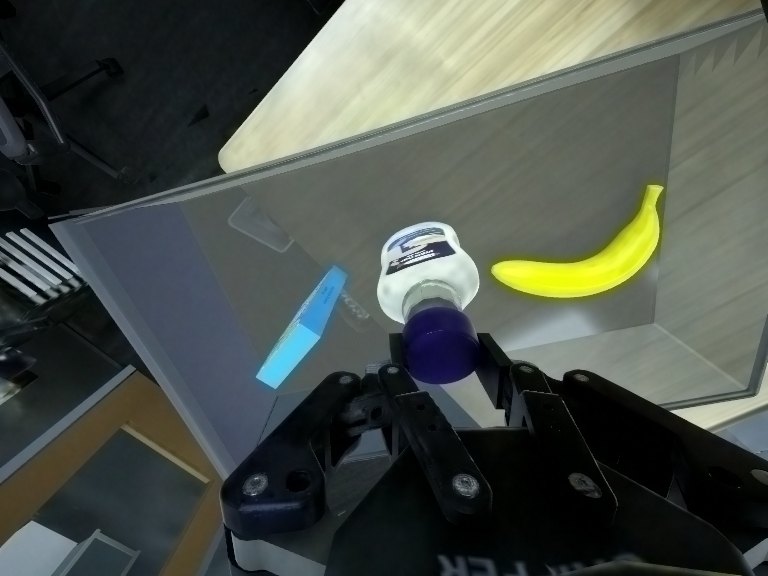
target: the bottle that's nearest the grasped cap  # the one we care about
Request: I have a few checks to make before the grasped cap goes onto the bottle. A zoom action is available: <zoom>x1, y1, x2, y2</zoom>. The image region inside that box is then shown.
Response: <zoom>350, 290, 490, 430</zoom>
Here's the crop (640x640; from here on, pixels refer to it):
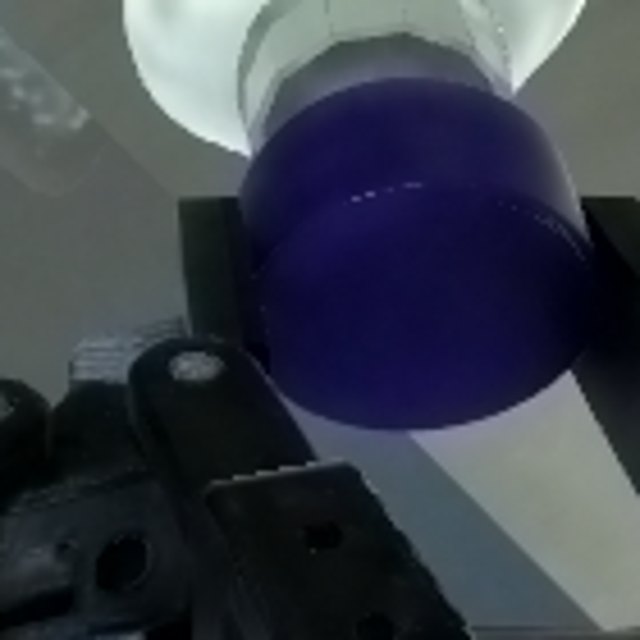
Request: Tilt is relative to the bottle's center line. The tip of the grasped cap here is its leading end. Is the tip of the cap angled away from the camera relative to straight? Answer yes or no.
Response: no
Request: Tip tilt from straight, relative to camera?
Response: 11.4° toward the camera.
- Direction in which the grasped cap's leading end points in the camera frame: [-0.01, -0.58, 0.81]
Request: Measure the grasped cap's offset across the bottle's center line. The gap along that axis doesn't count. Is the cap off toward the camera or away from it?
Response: toward
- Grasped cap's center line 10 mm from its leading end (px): [410, 269]
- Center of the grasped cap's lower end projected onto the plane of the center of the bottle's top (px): [381, 133]
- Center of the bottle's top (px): [384, 146]
